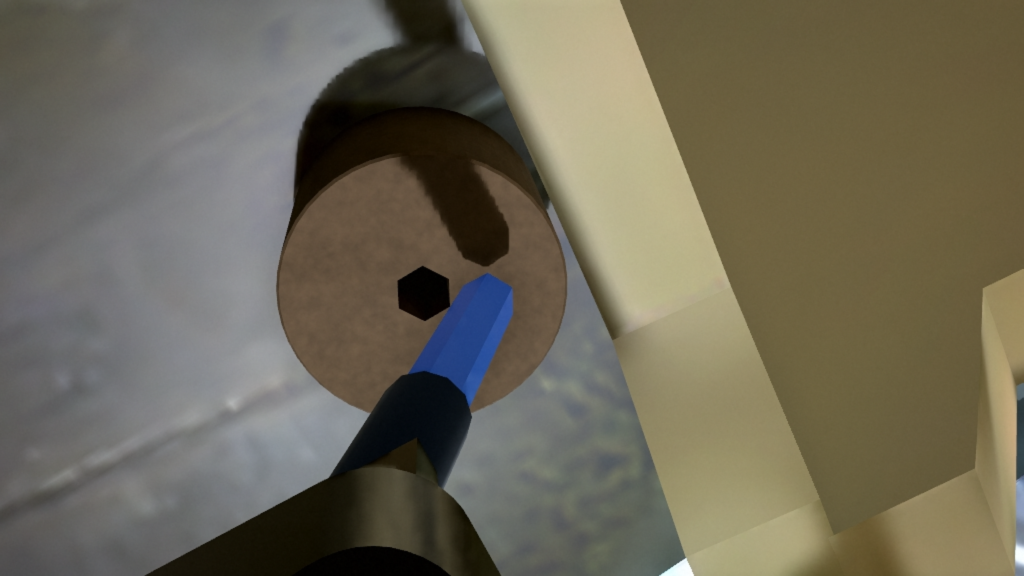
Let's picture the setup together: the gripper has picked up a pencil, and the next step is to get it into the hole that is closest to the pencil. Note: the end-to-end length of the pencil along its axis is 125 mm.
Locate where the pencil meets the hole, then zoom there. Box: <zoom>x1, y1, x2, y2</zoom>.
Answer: <zoom>330, 140, 570, 380</zoom>
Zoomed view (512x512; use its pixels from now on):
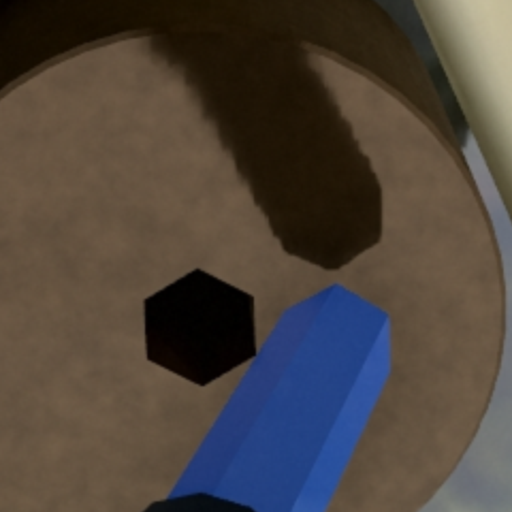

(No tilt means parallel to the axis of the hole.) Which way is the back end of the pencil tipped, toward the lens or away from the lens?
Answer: Toward the lens

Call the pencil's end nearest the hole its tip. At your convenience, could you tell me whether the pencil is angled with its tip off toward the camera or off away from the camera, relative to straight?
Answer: Away

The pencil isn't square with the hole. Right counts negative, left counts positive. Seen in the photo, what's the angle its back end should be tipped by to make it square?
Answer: -14°

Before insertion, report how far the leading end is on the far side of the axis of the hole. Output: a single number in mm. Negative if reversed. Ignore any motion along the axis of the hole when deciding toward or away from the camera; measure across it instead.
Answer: -3

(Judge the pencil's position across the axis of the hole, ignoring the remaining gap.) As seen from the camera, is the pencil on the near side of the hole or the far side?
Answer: near
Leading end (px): [337, 341]
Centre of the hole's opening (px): [200, 328]
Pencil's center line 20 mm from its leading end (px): [286, 434]
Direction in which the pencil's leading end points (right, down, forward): [0.16, -0.32, 0.94]
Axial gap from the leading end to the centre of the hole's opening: 14 mm
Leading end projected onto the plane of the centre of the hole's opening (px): [323, 276]
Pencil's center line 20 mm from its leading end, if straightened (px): [360, 447]
